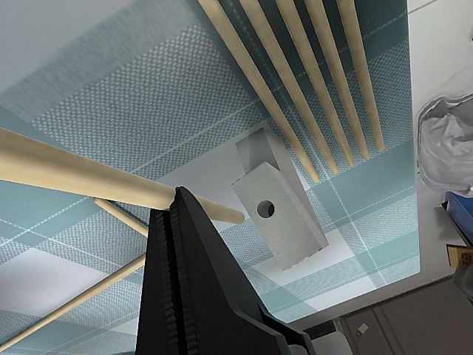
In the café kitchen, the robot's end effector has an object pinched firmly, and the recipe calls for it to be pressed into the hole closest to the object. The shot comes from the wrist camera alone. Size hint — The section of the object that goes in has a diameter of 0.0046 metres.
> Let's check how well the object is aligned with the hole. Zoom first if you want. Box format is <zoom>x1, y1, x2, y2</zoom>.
<zoom>190, 150, 310, 270</zoom>
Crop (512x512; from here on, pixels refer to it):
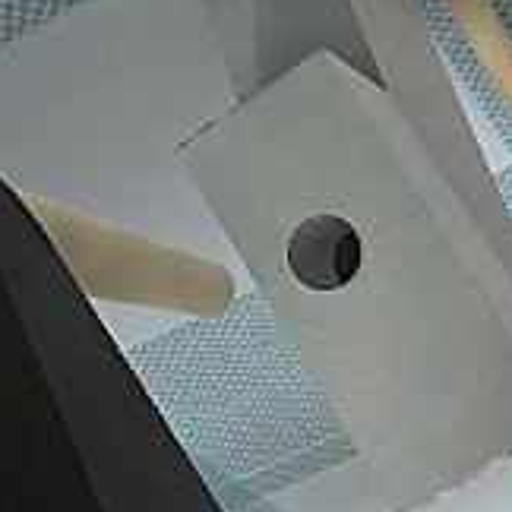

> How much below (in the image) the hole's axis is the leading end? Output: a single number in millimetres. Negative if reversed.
+3.5

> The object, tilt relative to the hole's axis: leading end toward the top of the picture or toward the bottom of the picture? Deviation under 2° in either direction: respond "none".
down

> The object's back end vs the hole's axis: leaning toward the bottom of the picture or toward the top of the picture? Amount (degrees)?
up, 4°

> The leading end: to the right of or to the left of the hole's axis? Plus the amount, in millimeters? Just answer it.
left, 4.4 mm

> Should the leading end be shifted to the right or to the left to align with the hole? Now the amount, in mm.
right, 4.4 mm
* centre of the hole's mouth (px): (324, 252)
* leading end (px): (211, 290)
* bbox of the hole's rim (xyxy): [287, 214, 361, 290]
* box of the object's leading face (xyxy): [185, 262, 238, 317]
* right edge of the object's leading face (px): (238, 289)
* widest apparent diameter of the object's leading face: 56 px
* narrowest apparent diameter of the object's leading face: 52 px
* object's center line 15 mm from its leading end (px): (136, 269)
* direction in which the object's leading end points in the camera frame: [0.34, 0.19, 0.92]

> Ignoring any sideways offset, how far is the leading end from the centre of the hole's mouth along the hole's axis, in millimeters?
Hard to tell from nearly end-on: about 14 to 28 mm. A side view would settle it.
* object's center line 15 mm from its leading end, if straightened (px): (141, 284)
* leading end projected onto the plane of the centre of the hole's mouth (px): (273, 295)
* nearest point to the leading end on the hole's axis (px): (268, 241)
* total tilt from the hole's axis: 4°
